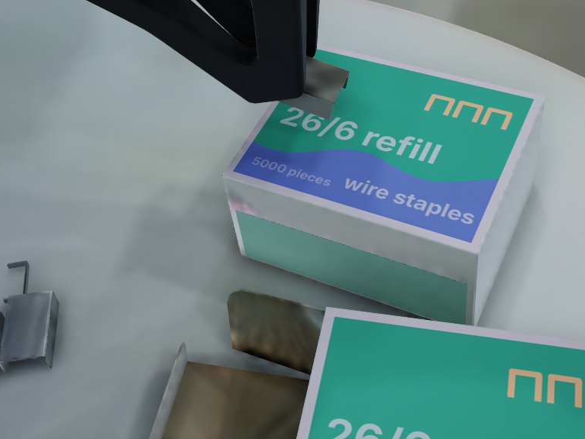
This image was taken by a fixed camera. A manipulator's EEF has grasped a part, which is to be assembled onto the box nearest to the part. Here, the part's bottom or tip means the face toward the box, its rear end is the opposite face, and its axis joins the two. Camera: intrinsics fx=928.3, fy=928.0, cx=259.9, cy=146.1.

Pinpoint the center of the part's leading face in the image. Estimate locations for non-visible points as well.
x=280, y=82
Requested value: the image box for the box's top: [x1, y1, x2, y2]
[219, 41, 546, 254]
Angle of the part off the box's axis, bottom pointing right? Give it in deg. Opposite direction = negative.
-14
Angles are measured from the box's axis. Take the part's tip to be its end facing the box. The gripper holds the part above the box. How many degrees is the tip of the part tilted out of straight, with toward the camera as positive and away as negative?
-3°
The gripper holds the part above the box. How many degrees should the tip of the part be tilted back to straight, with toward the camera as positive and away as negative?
+3°
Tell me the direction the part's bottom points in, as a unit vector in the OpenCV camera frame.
[-0.11, 0.65, 0.76]
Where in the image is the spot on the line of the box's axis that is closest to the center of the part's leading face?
x=382, y=89
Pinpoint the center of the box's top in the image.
x=384, y=134
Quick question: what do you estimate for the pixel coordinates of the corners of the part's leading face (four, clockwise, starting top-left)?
x=235, y=46, x=346, y=87, x=329, y=120, x=214, y=77
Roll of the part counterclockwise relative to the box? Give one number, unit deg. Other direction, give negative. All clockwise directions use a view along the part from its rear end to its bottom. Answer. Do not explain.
5
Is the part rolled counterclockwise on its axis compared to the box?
Yes
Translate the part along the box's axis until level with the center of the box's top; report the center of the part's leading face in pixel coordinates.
x=287, y=126
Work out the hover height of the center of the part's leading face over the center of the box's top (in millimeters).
16 mm
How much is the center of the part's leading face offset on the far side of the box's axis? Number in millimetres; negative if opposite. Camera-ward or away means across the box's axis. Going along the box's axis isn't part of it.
6
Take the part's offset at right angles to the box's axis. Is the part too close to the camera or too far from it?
Too far
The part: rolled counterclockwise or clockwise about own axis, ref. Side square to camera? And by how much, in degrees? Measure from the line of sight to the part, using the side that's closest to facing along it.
Clockwise, 15°
